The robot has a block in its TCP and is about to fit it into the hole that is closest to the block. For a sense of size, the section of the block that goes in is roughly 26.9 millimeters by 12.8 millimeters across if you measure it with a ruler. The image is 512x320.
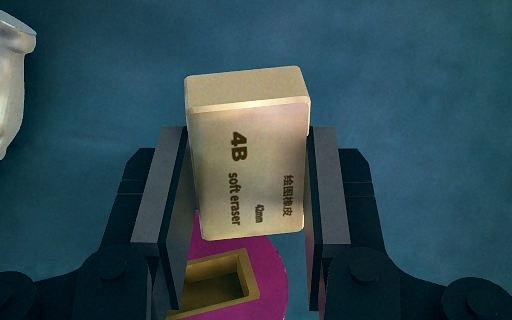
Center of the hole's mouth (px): (199, 285)
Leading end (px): (251, 220)
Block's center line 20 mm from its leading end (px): (247, 166)
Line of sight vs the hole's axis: 25°
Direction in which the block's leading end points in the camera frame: [0.03, 0.74, 0.67]
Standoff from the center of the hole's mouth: 32.6 mm
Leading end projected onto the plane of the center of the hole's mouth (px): (246, 274)
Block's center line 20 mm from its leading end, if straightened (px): (254, 177)
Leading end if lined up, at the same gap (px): (195, 232)

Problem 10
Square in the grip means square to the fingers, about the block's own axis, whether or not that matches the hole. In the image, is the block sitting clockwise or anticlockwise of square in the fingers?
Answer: anticlockwise

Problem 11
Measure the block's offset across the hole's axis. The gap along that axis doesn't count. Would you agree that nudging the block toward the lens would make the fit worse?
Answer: No

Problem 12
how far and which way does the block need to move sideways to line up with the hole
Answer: 15.0 mm left

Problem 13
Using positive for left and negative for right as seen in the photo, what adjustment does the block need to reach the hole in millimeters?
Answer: +15.0 mm

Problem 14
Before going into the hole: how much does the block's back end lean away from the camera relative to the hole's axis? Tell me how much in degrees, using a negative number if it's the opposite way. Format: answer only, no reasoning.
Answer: 10

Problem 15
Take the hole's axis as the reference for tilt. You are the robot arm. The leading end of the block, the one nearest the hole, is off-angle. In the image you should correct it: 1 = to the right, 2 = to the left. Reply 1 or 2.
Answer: 2

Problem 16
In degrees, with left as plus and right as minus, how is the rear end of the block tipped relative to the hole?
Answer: +4°

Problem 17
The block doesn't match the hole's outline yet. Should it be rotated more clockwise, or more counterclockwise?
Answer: It should be rotated more counterclockwise.

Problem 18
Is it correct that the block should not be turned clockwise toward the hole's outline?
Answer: Yes
